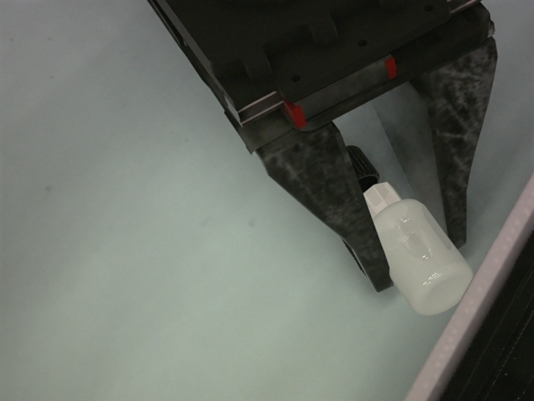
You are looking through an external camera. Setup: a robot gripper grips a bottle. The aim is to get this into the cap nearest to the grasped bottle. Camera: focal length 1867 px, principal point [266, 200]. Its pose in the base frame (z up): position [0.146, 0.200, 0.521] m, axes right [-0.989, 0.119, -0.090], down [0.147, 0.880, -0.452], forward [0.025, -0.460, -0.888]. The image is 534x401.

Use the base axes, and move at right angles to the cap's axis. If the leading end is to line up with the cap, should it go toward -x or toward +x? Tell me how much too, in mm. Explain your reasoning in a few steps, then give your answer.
Move to the right ≈ -3.2 mm, along [-0.90, -0.38, 0.22]
Move further from the camera ≈ 7.9 mm, along [-0.21, -0.09, -0.97]
x: -3.2 × -0.9 + 7.9 × -0.21 = 1.2 mm
Answer: +x, 1.2 mm

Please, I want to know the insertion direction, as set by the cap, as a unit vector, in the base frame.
[0.39, -0.92, 0.00]

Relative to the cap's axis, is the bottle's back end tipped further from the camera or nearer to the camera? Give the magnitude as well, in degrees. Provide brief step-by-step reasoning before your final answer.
Leading end at [375, 196]
30 mm back along its center line: [426, 266]
If it were straight, that would be at [428, 273]
The difference has a component of 5.7 px nearer to the camera
At about 1.22 px/mm, that's 5.7 / 1.22 = 4.7 mm
Its back end leans asin(4.7 / 30) = 9° that way, so its leading end points further from the camera
Answer: Nearer, 9 deg

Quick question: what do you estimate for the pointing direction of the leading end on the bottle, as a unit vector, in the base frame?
[0.37, -0.92, -0.15]

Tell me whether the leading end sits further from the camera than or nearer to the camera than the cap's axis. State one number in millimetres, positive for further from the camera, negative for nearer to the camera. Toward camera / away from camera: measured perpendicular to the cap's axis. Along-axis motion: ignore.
-7.9

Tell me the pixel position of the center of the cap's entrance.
[358, 190]

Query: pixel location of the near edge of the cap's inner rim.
[353, 182]

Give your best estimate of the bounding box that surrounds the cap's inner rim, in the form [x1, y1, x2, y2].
[339, 175, 377, 205]

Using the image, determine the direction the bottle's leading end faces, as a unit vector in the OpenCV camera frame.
[-0.46, -0.68, 0.57]

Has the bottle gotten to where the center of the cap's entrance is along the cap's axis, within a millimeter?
No

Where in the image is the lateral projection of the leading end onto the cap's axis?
[372, 211]

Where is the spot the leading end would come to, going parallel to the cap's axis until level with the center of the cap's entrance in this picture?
[361, 175]

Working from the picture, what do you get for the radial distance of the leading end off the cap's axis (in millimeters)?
8.5 mm
